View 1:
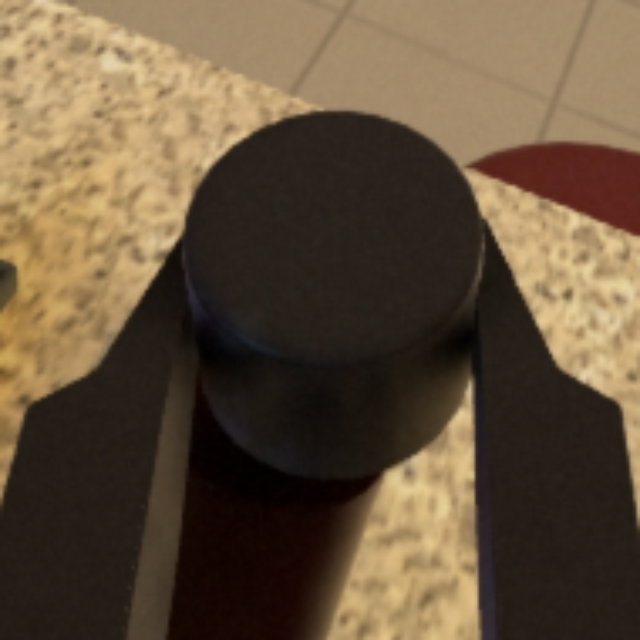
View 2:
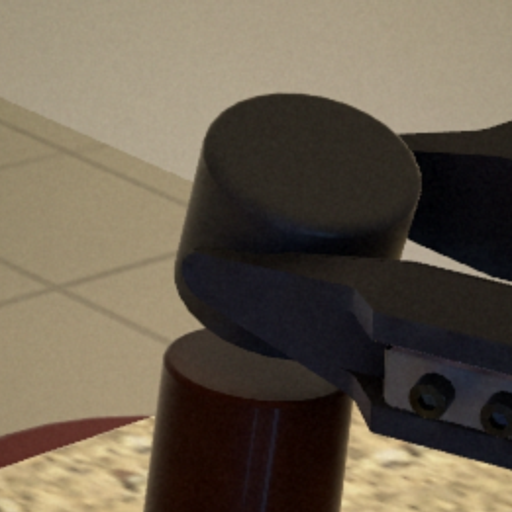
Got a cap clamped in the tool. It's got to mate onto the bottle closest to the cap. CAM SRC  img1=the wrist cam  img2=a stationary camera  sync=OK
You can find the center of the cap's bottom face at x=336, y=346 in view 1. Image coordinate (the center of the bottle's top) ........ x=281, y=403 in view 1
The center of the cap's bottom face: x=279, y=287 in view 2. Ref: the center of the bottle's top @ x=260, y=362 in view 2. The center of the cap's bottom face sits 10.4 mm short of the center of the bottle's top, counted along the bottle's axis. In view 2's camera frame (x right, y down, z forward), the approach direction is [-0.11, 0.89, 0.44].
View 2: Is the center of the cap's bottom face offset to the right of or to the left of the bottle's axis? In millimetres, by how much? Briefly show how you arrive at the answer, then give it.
Bottom at x=279, y=287, bottle at x=260, y=362
Gap along the axis ≈ 10.4 mm
Pushed straight on, it lands at x=271, y=352
Its miss has a component of 10.5 px to the right
Scale that way ≈ 6.92 px/mm
Offset = 10.5 / 6.92 = 1.5 mm
Answer: right, 1.5 mm
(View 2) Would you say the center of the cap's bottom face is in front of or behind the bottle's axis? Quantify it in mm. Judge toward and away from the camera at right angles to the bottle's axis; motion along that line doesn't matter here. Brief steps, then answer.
View 2: bottom at x=279, y=287, bottle at x=260, y=362
View 1: bottom at x=336, y=346, bottle at x=281, y=403
Let g be the gap along the axis, d the offset away from view 2's camera, and s the offset to the right in view 2
s ≈ 1.5 mm
In view 2 it looks 11.0 mm out along the axis: 0.91 g + 0.4 d = 11.0
In view 1 it looks 4.0 mm across the axis (right is positive): 0.83 d + 0.55 s = 4.0
Solving: g = 10.4 mm, d = 3.8 mm
Answer: behind, 3.8 mm
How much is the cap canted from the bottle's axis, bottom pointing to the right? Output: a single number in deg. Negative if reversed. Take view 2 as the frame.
-6
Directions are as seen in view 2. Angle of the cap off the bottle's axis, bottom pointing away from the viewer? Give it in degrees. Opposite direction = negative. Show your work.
If it were straight, the cap would be seen about 68° from end-on
It's seen about 50° from end-on
Its back end leans 68 - 50 = 18° toward the viewer, so its bottom points away from the viewer
Answer: 18
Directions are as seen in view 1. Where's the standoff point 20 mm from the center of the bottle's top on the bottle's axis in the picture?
x=321, y=281
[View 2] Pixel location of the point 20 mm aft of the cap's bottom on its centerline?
x=308, y=180
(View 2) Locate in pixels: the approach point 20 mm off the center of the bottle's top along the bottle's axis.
x=275, y=233
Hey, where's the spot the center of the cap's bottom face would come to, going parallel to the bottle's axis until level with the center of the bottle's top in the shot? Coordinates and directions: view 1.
x=316, y=408
